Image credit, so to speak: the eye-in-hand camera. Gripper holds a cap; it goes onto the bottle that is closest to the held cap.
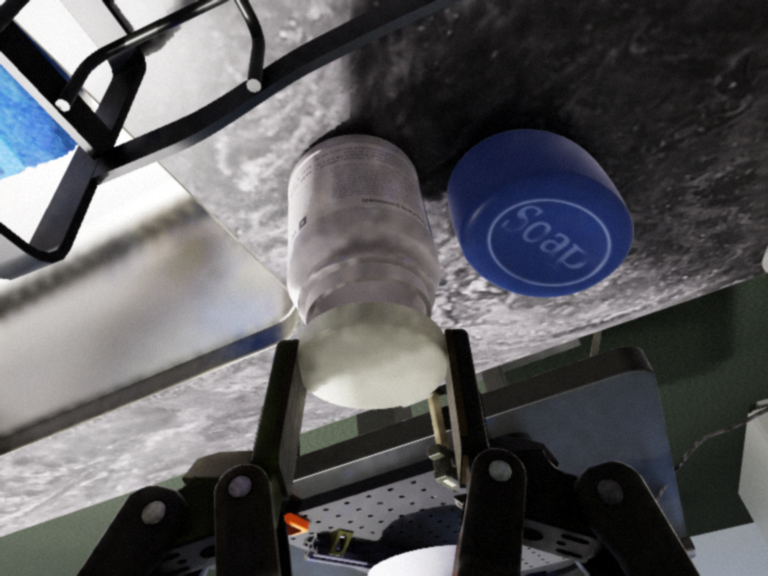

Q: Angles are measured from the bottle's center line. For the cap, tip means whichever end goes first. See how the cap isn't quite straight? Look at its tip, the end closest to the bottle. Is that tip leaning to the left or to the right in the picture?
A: Right

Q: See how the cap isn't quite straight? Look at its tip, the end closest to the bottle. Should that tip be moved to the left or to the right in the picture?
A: Left

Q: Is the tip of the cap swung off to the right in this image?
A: Yes.

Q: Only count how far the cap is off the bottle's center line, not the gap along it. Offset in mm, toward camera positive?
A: -4.5 mm
